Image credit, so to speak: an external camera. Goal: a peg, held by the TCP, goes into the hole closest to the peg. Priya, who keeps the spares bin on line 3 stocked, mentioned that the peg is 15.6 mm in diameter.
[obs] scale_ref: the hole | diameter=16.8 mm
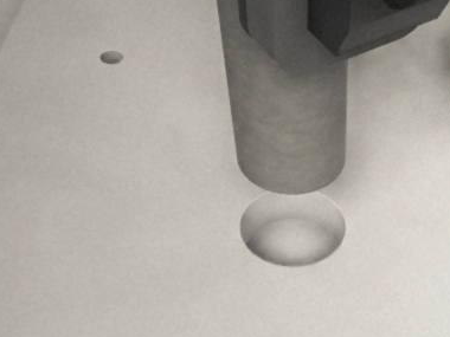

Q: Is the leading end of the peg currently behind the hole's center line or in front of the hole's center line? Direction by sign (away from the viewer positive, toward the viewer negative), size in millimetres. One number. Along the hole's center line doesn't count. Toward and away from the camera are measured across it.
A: -1.6
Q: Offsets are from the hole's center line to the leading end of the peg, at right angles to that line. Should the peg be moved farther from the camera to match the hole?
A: Yes
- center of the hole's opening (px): [293, 225]
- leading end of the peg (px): [292, 157]
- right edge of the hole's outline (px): [345, 224]
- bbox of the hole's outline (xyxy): [240, 187, 345, 265]
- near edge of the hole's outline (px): [294, 265]
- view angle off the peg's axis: 42.3°
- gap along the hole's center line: 18.5 mm
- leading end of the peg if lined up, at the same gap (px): [291, 149]
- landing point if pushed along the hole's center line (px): [294, 232]
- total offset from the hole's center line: 1.6 mm
